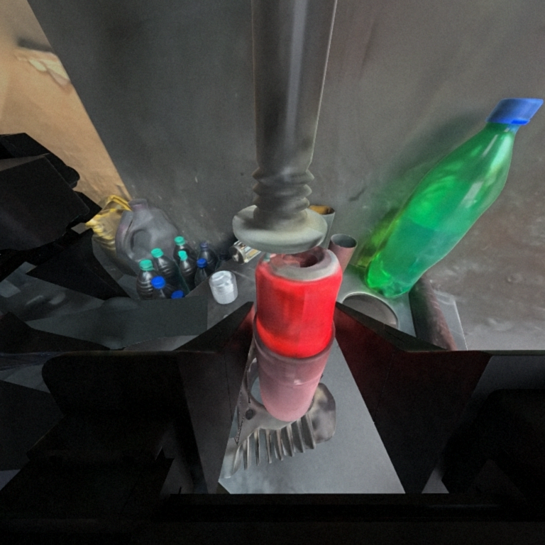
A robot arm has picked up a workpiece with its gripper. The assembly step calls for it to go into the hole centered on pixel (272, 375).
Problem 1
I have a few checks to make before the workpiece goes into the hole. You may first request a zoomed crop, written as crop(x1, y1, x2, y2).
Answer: crop(140, 230, 440, 530)
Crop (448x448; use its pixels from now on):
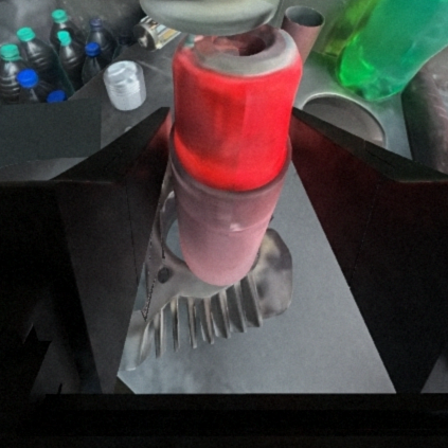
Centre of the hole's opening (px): [197, 217]
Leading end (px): [218, 236]
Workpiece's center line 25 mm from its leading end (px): [220, 218]
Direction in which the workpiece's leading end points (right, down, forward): [0.00, 0.81, 0.59]
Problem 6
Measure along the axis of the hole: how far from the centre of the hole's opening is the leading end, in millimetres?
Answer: Can't tell exactly from nearly end-on: probably 0 to 18 mm. A side view would settle it.
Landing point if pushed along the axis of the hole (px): [217, 238]
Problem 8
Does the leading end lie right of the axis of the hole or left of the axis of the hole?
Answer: Right
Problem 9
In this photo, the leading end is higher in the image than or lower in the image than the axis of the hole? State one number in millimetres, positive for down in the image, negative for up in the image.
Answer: 11.3
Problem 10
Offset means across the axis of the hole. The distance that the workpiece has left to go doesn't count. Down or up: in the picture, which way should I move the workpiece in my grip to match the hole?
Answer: up
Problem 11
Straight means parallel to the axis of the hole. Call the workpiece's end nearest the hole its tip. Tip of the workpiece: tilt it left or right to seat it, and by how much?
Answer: Left by 2°
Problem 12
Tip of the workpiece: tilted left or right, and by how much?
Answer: Right by 2°
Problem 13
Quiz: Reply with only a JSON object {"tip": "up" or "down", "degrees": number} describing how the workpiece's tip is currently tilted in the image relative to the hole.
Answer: {"tip": "down", "degrees": 8}
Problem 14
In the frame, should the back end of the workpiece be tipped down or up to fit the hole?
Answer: down
